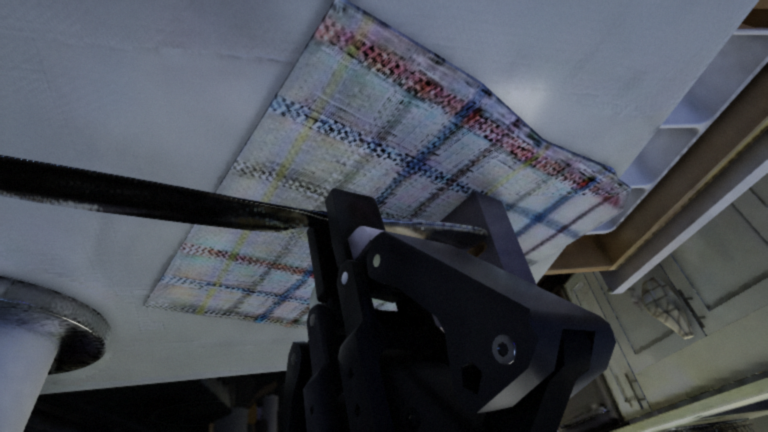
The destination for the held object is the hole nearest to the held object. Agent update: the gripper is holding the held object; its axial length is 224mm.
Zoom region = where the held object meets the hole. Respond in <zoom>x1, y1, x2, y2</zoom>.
<zoom>390, 170, 540, 320</zoom>
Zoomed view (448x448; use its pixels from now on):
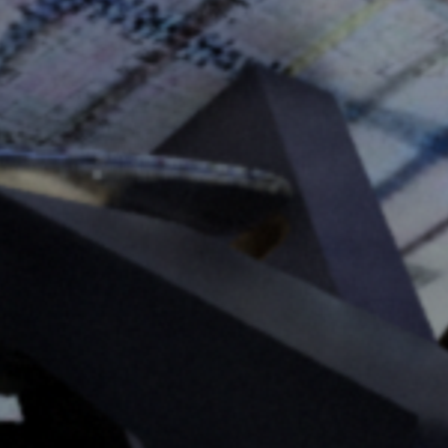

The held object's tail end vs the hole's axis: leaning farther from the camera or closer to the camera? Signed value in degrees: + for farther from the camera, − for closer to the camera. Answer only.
-8.5

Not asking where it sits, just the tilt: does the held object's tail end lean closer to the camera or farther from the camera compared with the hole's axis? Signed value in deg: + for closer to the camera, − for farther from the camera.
8.5

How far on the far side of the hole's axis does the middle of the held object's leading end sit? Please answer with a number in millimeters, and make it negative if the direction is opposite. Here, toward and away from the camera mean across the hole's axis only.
-5

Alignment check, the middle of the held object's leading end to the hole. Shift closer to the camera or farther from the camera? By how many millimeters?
Farther, 5 mm

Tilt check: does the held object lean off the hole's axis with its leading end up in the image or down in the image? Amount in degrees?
Up, 6.7°

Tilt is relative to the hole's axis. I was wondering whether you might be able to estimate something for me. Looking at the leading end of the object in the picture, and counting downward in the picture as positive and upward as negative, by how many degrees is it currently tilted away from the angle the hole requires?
-6.7°
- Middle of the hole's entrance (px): [244, 253]
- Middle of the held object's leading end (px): [271, 210]
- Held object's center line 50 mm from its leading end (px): [88, 182]
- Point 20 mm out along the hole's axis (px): [170, 229]
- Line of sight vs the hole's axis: 46.0°
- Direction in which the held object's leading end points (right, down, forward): [0.78, 0.13, 0.62]
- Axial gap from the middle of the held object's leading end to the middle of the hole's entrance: 2 mm
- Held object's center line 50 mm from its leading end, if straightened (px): [71, 141]
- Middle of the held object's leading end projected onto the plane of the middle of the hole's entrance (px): [277, 212]
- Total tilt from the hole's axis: 10.8°
